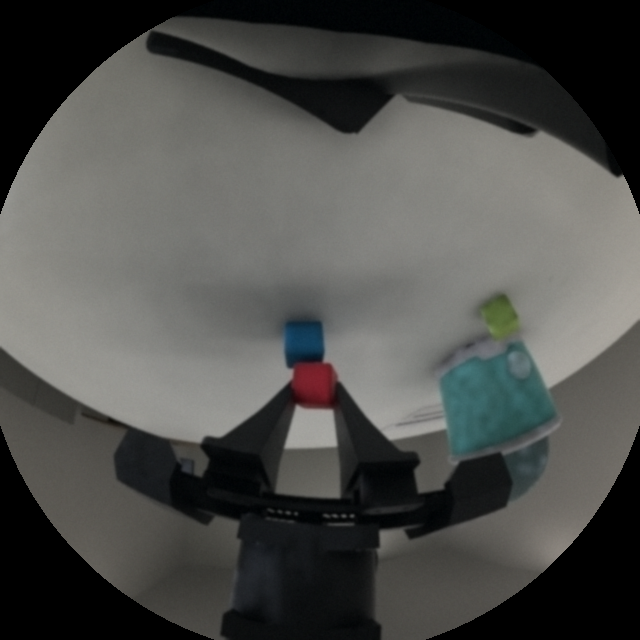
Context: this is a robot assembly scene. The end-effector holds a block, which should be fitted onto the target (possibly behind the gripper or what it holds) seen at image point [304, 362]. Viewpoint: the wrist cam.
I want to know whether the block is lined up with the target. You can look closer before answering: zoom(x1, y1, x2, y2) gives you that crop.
zoom(250, 330, 360, 440)
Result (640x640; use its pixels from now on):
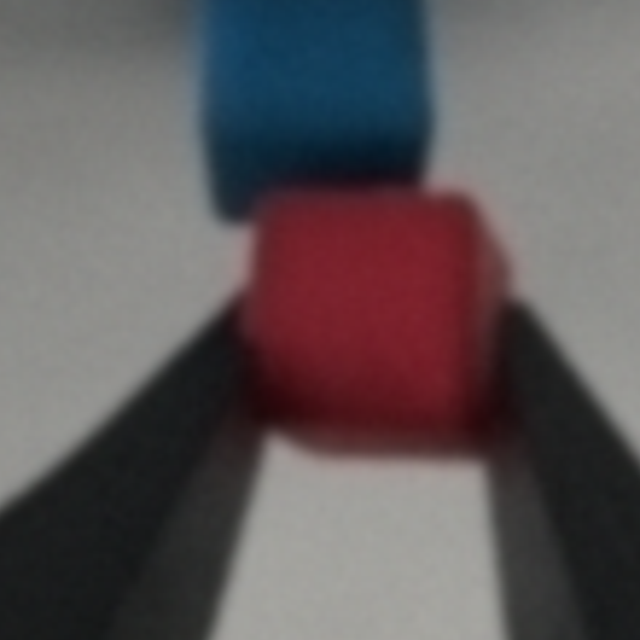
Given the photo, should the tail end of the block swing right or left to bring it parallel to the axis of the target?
right
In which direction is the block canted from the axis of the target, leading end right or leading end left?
right
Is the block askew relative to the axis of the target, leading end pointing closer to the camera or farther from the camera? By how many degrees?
5° closer
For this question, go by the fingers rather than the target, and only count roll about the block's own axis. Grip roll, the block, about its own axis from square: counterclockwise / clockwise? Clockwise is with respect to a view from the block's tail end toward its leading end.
counterclockwise
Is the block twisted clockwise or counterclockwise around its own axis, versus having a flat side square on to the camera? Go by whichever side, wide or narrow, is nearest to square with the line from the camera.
counterclockwise
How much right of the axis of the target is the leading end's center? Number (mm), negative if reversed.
8
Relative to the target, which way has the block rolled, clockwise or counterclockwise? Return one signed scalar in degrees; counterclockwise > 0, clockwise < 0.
18
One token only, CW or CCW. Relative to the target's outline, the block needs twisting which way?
CW
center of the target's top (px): [317, 188]
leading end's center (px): [391, 223]
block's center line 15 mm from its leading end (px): [382, 349]
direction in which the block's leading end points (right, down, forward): [0.07, -0.86, 0.50]
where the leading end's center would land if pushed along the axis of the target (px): [389, 186]
